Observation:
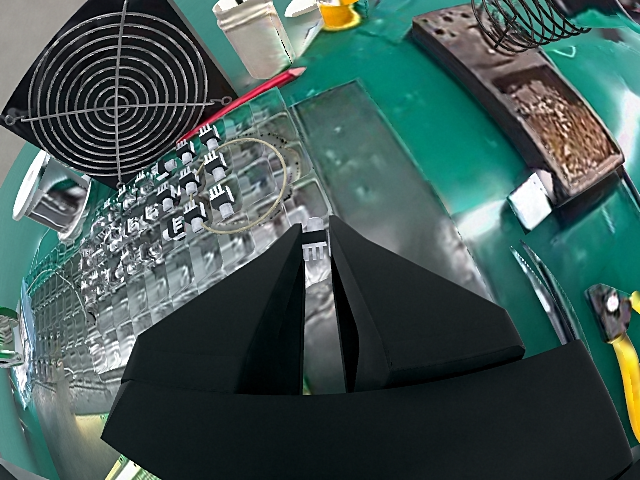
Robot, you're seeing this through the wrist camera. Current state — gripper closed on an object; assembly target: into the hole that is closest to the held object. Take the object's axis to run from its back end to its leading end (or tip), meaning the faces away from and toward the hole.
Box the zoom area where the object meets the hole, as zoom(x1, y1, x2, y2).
zoom(260, 190, 390, 320)
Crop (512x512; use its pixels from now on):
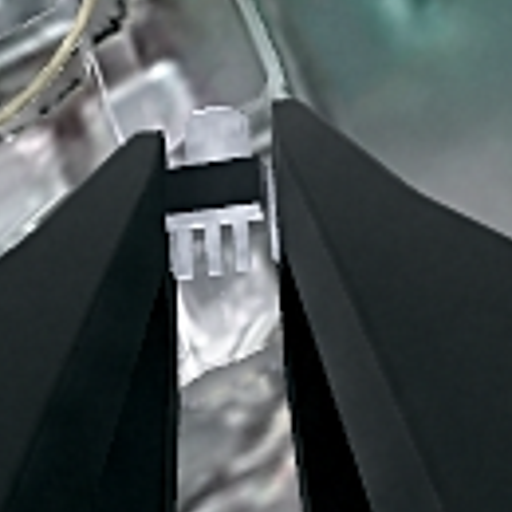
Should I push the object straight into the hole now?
Yes. It's lined up and straight, so guide it straight in.
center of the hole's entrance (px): (249, 228)
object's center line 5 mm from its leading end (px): (221, 200)
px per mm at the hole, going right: 9.0
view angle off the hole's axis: 19.5°
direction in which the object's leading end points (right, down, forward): [0.24, 0.29, 0.93]
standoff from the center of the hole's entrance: 10.5 mm
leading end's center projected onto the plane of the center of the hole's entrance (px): (258, 239)
